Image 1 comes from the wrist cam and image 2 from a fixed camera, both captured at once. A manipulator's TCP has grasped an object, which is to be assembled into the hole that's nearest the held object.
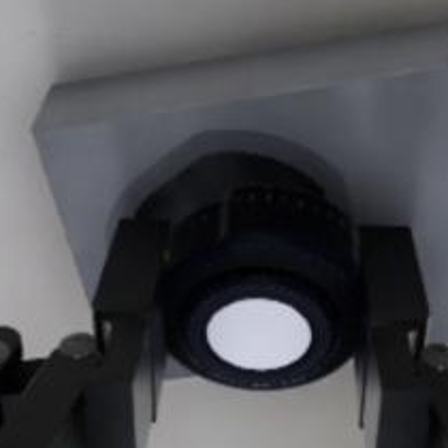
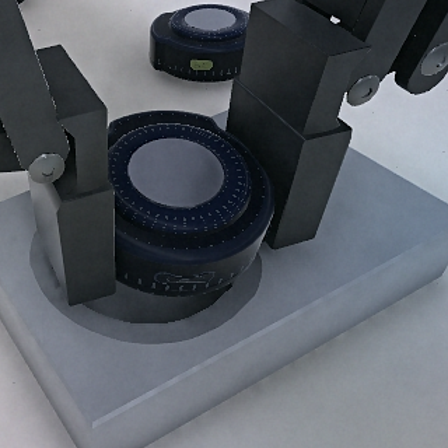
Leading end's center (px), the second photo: [164, 216]
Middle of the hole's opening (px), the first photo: [235, 248]
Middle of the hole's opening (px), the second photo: [140, 245]
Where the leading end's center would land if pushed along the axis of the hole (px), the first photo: [264, 246]
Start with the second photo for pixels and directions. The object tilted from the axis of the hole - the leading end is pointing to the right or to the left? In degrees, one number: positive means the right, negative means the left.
-4
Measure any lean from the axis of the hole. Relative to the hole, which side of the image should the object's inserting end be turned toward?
Right
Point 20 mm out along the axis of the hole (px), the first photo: [228, 336]
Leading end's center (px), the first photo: [263, 266]
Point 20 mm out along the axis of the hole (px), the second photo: [145, 150]
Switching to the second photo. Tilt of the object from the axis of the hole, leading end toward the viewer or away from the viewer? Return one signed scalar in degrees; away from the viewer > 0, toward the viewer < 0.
8
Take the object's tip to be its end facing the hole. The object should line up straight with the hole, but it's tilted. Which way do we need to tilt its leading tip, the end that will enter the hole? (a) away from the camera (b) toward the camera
b
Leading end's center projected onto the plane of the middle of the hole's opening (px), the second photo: [162, 237]
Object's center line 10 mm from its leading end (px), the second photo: [172, 175]
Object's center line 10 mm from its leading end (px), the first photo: [261, 318]
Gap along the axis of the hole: 4.9 mm
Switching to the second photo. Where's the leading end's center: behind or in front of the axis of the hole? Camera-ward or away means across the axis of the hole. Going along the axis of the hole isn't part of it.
Behind
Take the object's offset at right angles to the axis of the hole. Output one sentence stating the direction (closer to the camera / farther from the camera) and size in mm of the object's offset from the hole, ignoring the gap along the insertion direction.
The object is 2.3 mm farther from the camera.
